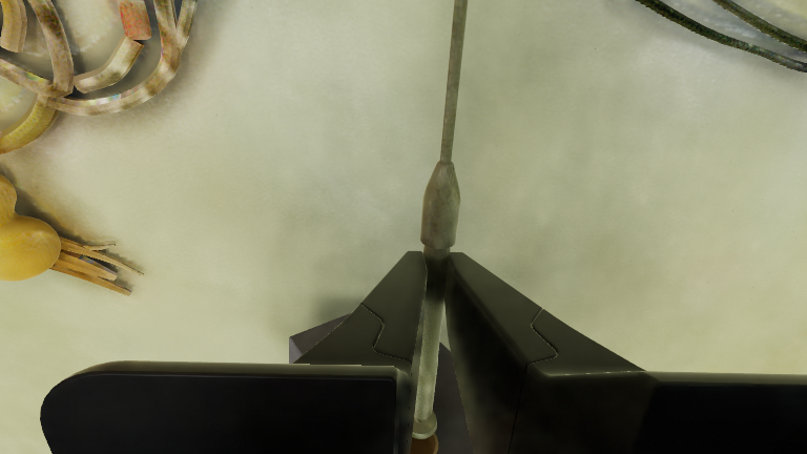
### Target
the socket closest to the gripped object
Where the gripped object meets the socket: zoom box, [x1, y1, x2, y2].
[350, 294, 510, 454]
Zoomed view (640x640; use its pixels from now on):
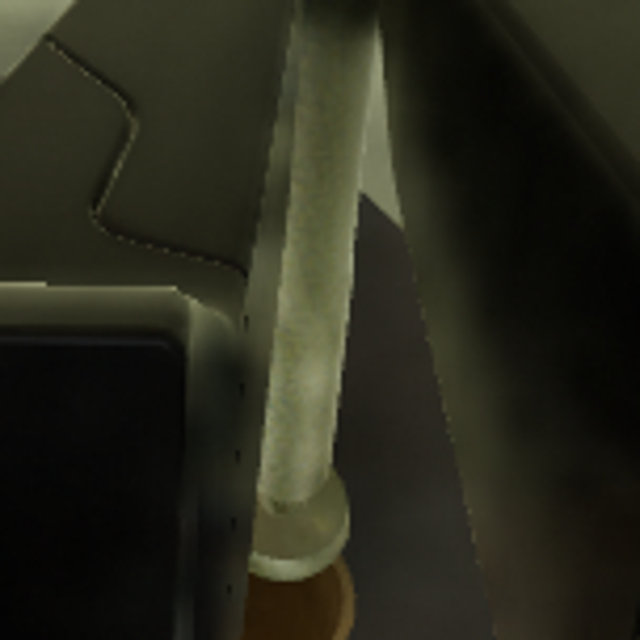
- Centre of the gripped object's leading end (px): x=279, y=531
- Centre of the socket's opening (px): x=263, y=590
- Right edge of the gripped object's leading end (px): x=343, y=546
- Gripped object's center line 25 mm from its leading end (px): x=300, y=314
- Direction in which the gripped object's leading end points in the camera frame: [-0.04, 0.86, 0.51]
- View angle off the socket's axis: 35 deg
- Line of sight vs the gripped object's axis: 35 deg
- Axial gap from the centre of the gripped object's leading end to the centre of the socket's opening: 1 mm
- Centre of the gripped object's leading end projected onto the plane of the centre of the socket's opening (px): x=277, y=540
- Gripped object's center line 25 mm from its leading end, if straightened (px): x=330, y=309
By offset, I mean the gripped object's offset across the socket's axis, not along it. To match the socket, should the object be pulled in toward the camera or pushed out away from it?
Pulled in
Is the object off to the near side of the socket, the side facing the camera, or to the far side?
far
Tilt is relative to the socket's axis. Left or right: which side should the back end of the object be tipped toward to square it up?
Right
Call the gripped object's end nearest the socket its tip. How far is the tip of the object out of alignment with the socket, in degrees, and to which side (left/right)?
5 degrees, right
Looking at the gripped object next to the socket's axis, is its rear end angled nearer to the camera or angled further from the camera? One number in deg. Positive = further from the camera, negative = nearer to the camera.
-2
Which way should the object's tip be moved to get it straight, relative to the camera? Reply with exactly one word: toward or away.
toward
